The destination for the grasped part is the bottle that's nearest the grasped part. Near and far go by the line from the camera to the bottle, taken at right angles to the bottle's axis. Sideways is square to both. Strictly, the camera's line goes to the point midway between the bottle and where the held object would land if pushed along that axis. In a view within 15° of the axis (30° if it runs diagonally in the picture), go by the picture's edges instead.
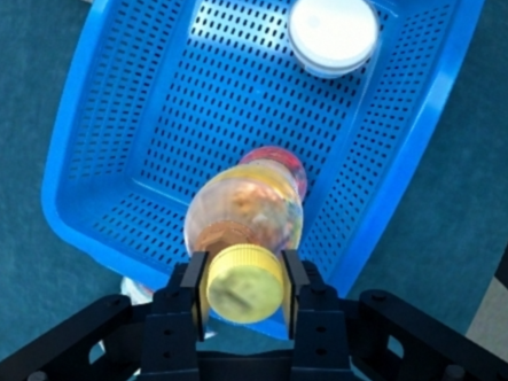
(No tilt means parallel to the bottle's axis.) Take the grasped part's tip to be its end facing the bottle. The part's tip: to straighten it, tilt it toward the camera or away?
Away, by 6.2°.

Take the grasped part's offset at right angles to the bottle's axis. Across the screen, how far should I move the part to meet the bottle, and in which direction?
10.8 mm to the left

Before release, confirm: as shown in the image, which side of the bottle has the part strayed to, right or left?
Right

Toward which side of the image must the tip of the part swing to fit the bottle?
Right

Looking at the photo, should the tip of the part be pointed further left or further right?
It should be pointed further right.

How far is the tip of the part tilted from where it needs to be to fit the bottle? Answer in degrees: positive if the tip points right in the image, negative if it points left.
-12.5°
